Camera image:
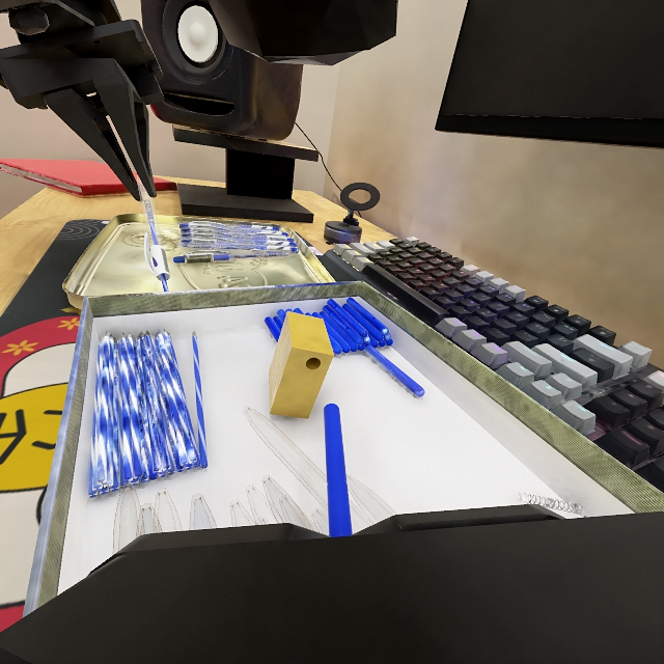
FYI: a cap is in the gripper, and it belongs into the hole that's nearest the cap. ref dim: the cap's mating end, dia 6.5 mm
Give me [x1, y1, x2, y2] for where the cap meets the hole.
[240, 300, 410, 470]
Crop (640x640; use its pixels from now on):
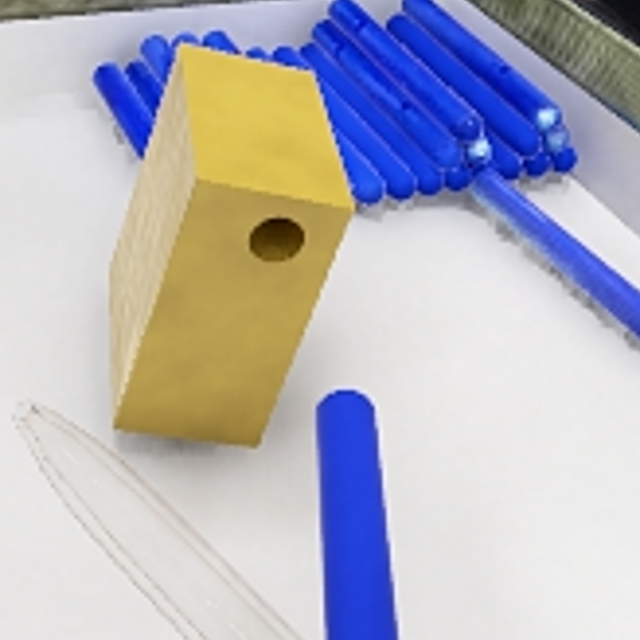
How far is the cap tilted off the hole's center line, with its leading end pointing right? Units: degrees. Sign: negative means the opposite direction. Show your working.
Leading end at (345, 410)
20 mm back along its center line: (356, 560)
If it were straight, that would be at (380, 558)
The difference has a component of 24.4 px left
At about 10.65 px/mm, that's 24.4 / 10.65 = 2.3 mm
Its tail end leans asin(2.3 / 20) = 7° that way, so its leading end points right
Answer: 7
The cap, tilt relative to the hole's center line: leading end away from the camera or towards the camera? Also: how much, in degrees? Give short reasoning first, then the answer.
If it were straight, the cap would be seen about 45° from end-on
It's seen about 44° from end-on
Its tail end leans 45 - 44 = 1° towards the camera, so its leading end points away from the camera
Answer: 1° away
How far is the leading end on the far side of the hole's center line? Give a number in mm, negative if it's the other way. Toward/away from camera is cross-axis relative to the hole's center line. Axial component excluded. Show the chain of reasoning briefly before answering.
Leading end at (345, 410), hole at (276, 240)
Gap along the axis ≈ 34.6 mm
Pushed straight in, it lands at (300, 224)
Its miss has a component of 10.3 px towards the camera
Scale that way ≈ 6.17 px/mm
Offset = 10.3 / 6.17 = 1.7 mm
Answer: -1.7
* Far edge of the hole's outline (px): (281, 262)
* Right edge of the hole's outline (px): (304, 233)
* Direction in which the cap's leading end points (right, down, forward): [-0.05, -0.51, 0.86]
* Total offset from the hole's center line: 3.8 mm
